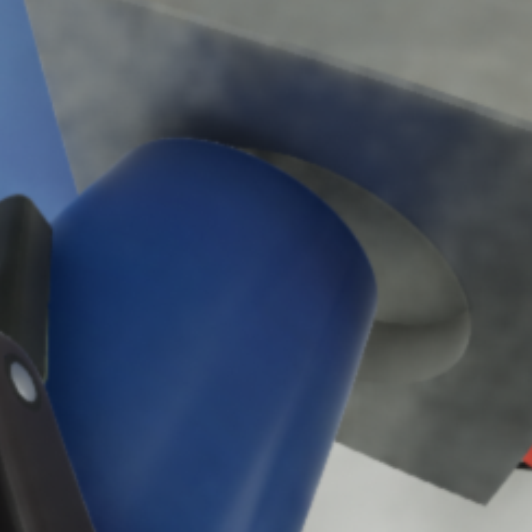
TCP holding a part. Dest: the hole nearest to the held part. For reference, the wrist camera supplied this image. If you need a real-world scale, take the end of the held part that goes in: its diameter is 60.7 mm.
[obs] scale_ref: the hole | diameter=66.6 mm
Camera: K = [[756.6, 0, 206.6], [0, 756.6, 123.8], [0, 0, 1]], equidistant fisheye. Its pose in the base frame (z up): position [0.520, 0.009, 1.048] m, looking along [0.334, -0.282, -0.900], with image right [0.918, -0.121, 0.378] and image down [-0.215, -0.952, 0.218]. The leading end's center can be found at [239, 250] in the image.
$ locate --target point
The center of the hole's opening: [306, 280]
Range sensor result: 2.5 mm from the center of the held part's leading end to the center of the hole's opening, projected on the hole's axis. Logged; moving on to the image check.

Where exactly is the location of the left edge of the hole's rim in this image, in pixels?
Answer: [163, 187]
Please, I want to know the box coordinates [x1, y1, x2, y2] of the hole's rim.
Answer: [161, 148, 470, 384]
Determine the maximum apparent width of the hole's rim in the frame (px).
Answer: 343 px
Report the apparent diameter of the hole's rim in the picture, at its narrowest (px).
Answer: 183 px
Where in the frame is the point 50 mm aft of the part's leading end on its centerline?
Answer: [95, 465]
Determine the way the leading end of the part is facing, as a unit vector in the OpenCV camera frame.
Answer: [0.48, -0.61, 0.63]
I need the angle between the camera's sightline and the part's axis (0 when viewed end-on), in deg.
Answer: 57 deg
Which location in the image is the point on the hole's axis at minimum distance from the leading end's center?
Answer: [300, 290]
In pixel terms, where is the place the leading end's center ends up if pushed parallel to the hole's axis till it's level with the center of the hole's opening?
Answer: [246, 241]
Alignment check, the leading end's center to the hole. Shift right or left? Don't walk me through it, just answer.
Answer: right
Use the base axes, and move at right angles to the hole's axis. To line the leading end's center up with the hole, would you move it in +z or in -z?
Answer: +z
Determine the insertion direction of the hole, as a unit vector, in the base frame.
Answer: [0.81, 0.36, -0.47]
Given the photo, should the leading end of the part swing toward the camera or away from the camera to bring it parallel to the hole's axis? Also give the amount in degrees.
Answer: toward, 2 deg
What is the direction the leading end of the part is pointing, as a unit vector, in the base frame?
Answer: [0.78, 0.34, -0.52]
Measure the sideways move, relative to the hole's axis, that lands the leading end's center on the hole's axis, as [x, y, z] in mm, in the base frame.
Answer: [8.2, -7.9, 8.0]
